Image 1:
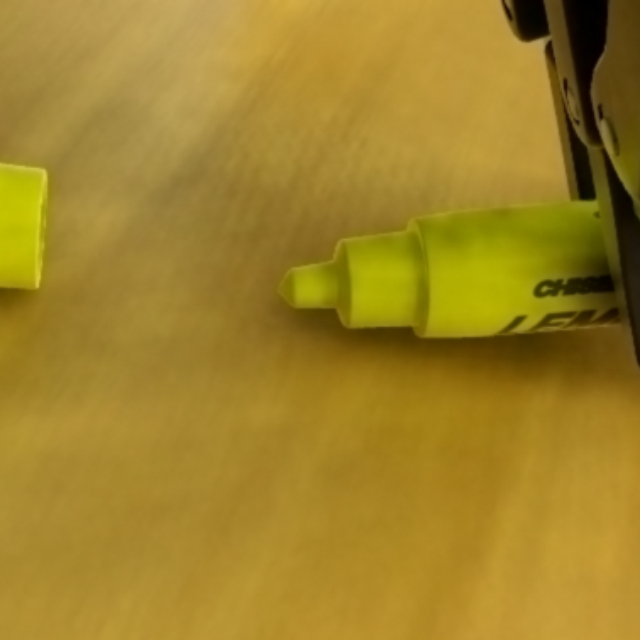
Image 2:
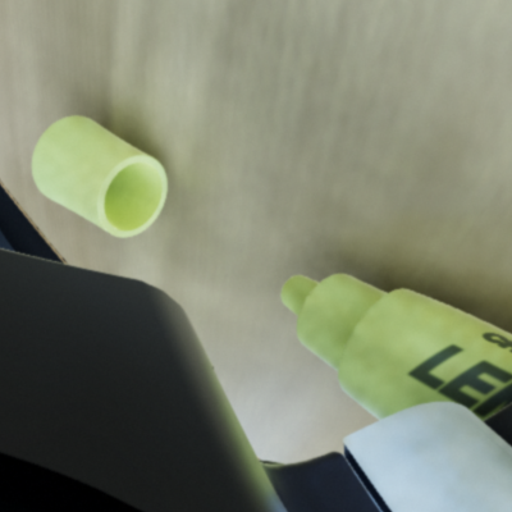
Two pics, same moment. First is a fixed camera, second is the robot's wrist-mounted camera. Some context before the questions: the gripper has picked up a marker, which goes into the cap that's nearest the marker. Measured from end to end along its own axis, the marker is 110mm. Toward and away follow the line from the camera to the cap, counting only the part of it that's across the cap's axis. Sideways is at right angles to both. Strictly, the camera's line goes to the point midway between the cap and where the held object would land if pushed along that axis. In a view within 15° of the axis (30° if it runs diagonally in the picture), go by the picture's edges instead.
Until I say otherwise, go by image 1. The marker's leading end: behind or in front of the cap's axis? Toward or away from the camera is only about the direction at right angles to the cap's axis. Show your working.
Image 1: leading end at [277, 289], cap at [41, 229]
Image 2: leading end at [284, 284], cap at [134, 197]
Let g be the gap along the axis, d the offset away from image 1's camera, and s the offset downward in image 1
s ≈ 5.0 mm
In image 1 it looks 32.2 mm out along the axis: 1.0 g + 0.05 d = 32.2
In image 2 it looks 0.6 mm across the axis (down is positive): -0.95 d - 0.3 s = 0.6
Solving: g = 32.3 mm, d = -2.2 mm
Answer: in front

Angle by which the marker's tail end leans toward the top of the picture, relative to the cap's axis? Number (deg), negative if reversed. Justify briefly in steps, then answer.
Leading end at [277, 289]
30 mm back along its center line: [493, 271]
If it were straight, that would be at [490, 309]
The difference has a component of 37.8 px toward the top of the picture
At about 7.34 px/mm, that's 37.8 / 7.34 = 5.1 mm
Its tail end leans asin(5.1 / 30) = 10° that way, so its leading end points toward the bottom of the picture
Answer: +10

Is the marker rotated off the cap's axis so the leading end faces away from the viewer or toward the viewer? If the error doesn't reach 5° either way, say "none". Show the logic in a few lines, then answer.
If it were straight, the marker would be seen about 97° from end-on
It's seen about 96° from end-on
Its tail end leans 97 - 96 = 1° toward the viewer, so its leading end points away from the viewer
Answer: none
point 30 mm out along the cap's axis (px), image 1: [261, 251]
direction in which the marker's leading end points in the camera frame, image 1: [-0.99, 0.09, -0.06]
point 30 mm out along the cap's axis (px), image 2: [258, 266]
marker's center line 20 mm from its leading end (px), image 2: [384, 345]
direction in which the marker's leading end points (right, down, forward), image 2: [-0.66, -0.23, 0.71]
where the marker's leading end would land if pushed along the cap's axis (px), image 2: [150, 210]
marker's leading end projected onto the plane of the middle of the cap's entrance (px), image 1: [38, 266]
